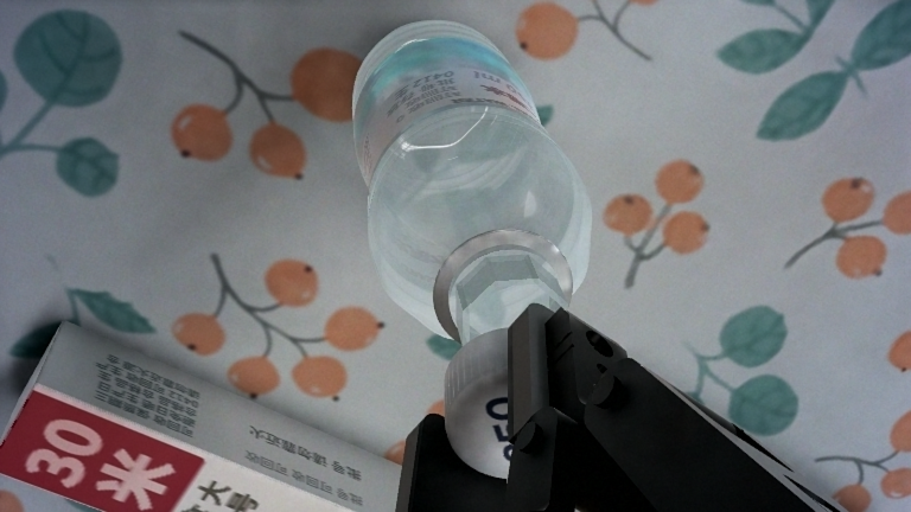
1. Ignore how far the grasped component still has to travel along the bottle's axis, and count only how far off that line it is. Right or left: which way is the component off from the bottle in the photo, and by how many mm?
Left, 4.4 mm

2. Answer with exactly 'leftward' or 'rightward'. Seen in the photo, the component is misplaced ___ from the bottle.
leftward

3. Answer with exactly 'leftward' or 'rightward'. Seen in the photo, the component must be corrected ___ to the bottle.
rightward

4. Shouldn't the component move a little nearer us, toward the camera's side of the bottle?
Yes

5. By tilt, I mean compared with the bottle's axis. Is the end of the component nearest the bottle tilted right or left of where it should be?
right

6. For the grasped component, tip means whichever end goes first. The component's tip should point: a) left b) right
a
